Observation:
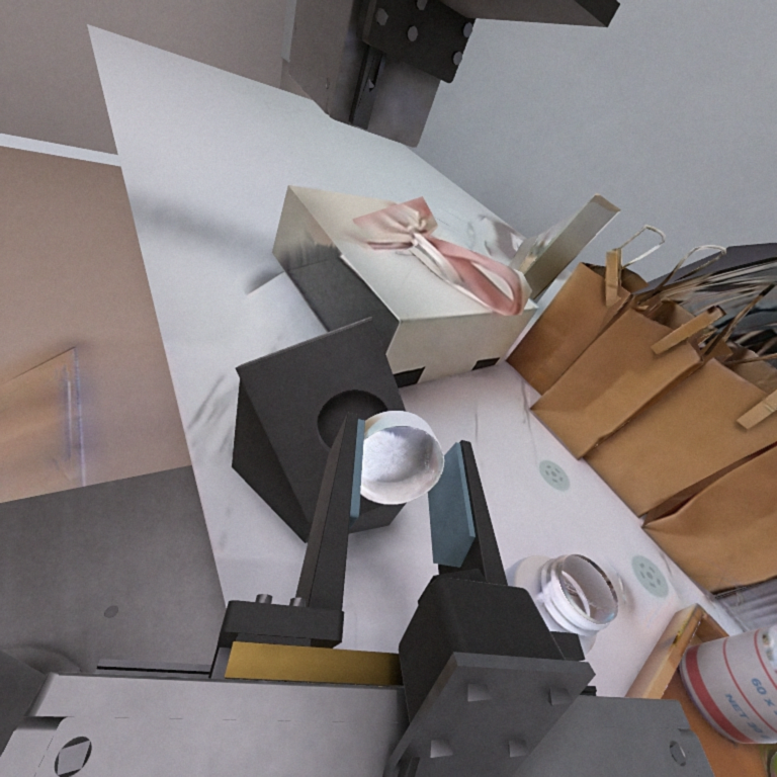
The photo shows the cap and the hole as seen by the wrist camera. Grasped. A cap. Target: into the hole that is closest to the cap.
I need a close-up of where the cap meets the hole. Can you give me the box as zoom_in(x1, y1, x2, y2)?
zoom_in(280, 350, 480, 550)
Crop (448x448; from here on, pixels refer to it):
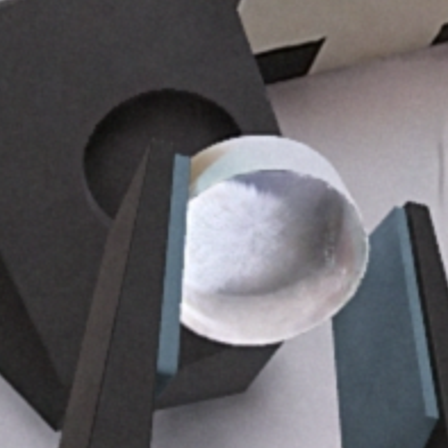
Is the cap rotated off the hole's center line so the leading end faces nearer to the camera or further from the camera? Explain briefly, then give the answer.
If it were straight, the cap would be seen about 24° from end-on
It's seen about 36° from end-on
Its back end leans 36 - 24 = 12° further from the camera, so its leading end points nearer to the camera
Answer: nearer
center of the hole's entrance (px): [167, 170]
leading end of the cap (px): [252, 219]
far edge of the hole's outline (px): [190, 244]
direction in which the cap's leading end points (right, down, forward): [-0.13, -0.43, 0.90]
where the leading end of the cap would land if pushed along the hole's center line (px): [227, 160]
